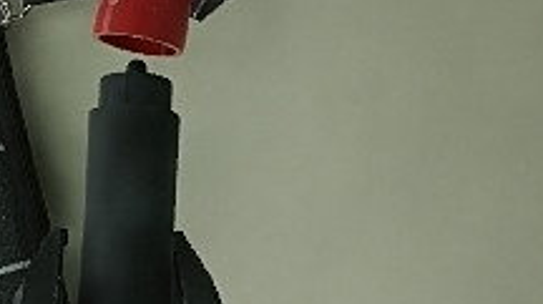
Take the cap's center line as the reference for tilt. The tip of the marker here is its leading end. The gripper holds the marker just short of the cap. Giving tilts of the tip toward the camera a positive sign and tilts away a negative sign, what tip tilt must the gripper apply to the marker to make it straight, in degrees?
+10°
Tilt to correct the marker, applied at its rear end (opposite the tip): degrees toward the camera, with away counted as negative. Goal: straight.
-10°
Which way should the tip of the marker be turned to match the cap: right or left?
Right
